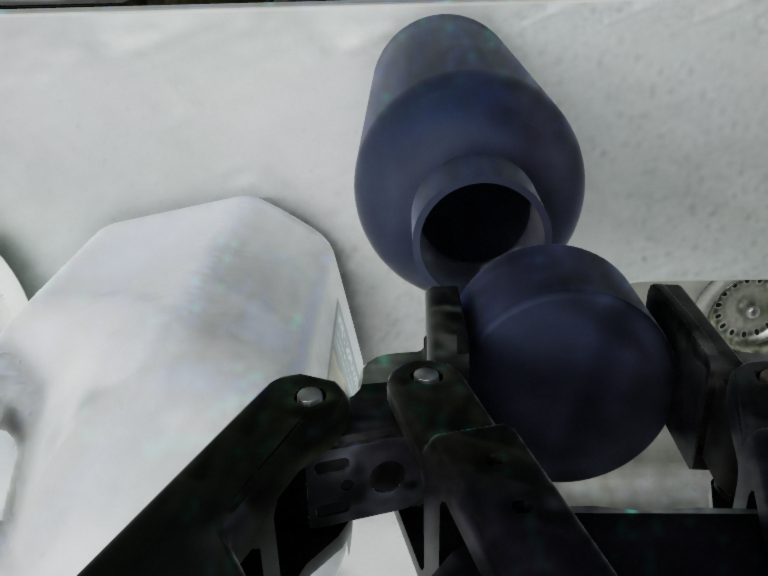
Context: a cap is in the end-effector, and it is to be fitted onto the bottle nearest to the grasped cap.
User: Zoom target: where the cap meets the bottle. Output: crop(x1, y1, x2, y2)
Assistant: crop(320, 60, 760, 500)
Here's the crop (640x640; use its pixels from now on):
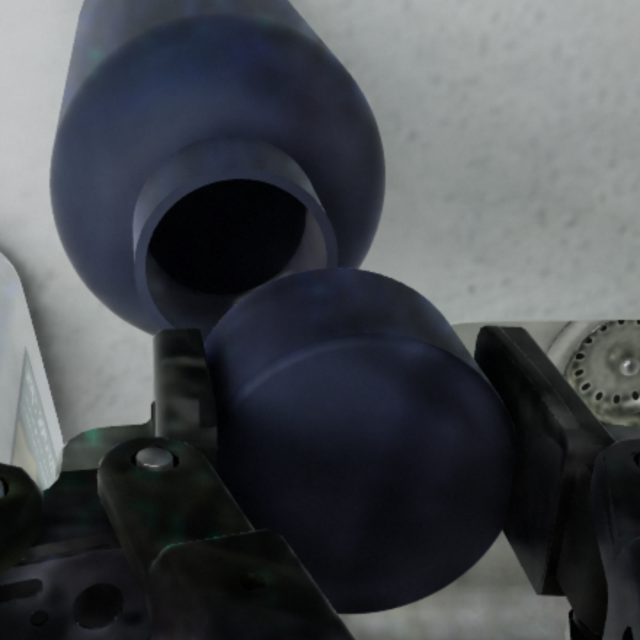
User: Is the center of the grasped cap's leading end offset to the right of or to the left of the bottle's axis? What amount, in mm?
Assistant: right, 8.1 mm
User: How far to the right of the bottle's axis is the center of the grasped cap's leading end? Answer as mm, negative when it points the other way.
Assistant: 8.1
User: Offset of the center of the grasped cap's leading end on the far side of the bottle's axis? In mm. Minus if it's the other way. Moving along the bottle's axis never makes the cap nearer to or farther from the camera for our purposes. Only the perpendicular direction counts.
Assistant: 10.6
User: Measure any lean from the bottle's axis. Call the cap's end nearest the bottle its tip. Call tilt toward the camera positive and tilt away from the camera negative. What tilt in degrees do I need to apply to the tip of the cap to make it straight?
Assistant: +2°
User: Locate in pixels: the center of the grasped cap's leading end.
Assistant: (326, 395)
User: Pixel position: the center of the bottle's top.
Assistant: (235, 266)
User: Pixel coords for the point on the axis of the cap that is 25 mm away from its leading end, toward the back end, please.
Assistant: (355, 476)
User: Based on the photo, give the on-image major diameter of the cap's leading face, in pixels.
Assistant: 280 px
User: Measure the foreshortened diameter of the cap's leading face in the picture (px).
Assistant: 245 px
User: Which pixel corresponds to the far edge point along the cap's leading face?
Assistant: (359, 509)
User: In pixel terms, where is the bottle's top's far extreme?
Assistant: (262, 354)
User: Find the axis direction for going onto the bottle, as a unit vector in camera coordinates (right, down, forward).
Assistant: [0.02, -0.42, 0.91]
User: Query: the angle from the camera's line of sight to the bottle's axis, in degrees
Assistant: 22°
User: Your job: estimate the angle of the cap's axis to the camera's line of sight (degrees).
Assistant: 27°
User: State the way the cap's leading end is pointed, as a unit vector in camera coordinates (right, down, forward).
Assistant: [0.03, -0.38, 0.92]
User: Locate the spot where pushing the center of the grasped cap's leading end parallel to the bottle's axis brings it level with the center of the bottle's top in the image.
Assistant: (294, 305)
